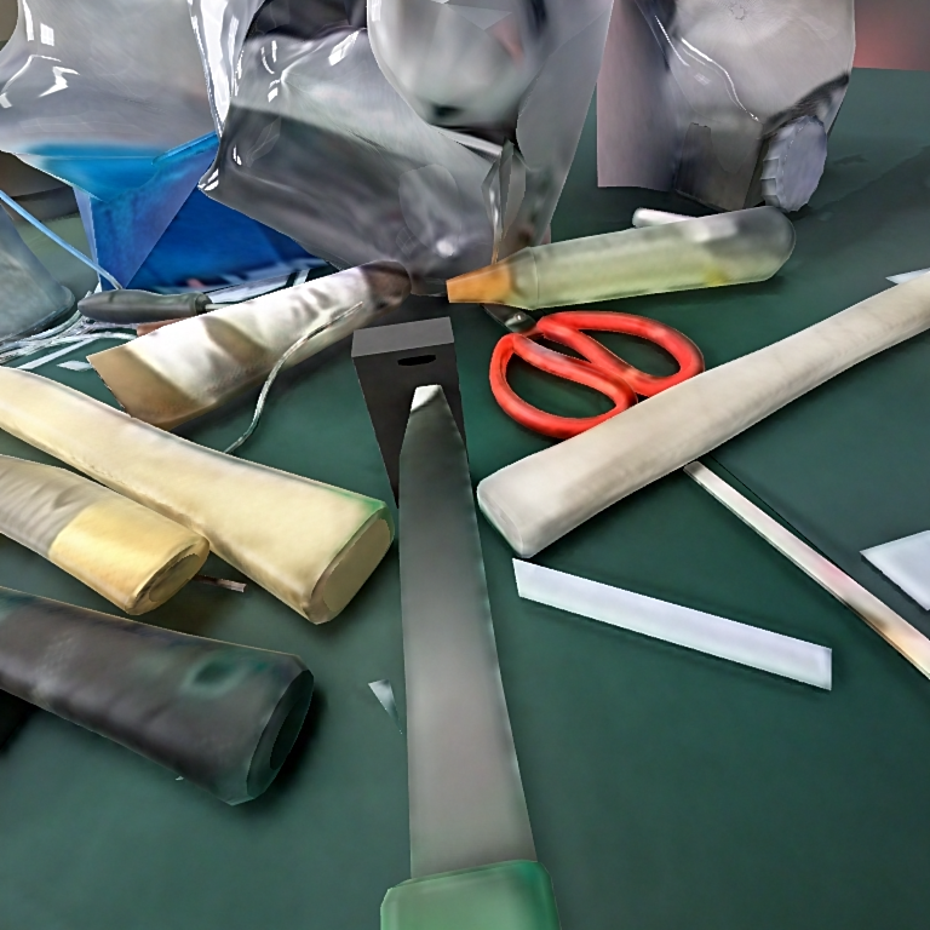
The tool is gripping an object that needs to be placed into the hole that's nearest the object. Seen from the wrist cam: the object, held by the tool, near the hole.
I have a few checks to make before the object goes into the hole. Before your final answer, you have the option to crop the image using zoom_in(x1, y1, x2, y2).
zoom_in(380, 320, 530, 470)
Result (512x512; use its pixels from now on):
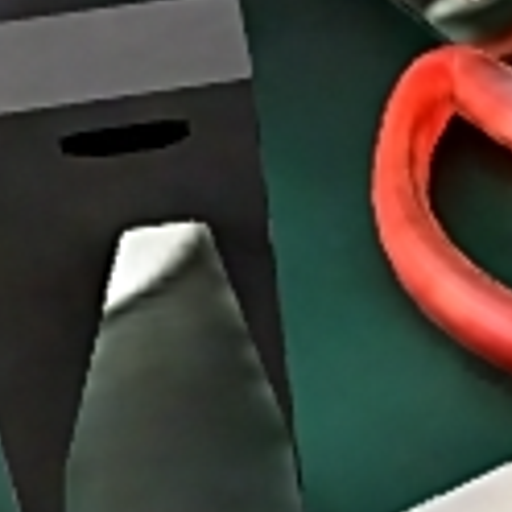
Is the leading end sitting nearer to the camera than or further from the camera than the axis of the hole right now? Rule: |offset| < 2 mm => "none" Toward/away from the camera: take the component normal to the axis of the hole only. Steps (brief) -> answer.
Leading end at (164, 232), hole at (125, 140)
Gap along the axis ≈ 2.1 mm
Pushed straight in, it lands at (163, 220)
Its miss has a component of 83.0 px further from the camera
Scale that way ≈ 8.9 px/mm
Offset = 83.0 / 8.9 = 9.3 mm
Answer: Further
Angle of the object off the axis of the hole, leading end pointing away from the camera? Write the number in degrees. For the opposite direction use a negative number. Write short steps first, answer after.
Leading end at (164, 232)
20 mm back along its center line: (181, 359)
If it were straight, that would be at (178, 362)
The difference has a component of 2.2 px nearer to the camera
At about 8.78 px/mm, that's 2.2 / 8.78 = 0.3 mm
Its rear end leans asin(0.3 / 20) = 1° that way, so its leading end points further from the camera
Answer: +1
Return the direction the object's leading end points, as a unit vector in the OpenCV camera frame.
[-0.13, -0.68, 0.72]
